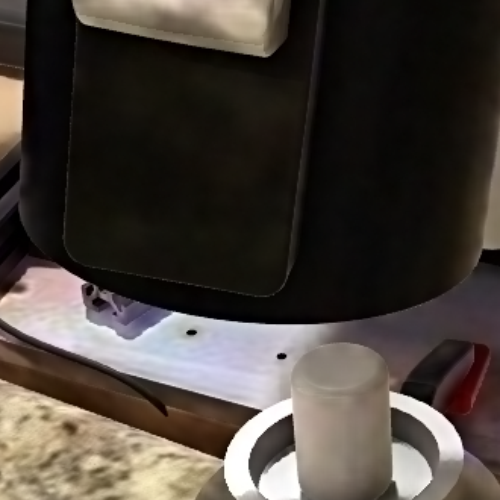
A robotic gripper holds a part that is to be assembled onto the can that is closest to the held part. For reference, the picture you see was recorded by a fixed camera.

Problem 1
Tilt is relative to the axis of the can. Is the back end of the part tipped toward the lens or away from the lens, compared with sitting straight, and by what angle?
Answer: Away from the lens, 5.1°
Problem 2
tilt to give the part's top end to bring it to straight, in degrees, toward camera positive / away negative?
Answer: +5.1°
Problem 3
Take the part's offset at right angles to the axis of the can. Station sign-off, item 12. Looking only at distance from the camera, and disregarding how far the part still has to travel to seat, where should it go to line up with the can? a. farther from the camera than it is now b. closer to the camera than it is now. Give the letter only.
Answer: a
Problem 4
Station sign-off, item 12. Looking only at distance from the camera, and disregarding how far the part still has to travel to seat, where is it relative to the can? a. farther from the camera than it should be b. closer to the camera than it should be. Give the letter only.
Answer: b
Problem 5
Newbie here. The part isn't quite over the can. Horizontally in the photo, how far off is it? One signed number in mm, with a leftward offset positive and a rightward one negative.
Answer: +8.5 mm
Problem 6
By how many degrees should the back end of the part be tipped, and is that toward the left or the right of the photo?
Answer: 9.2°, toward the left.
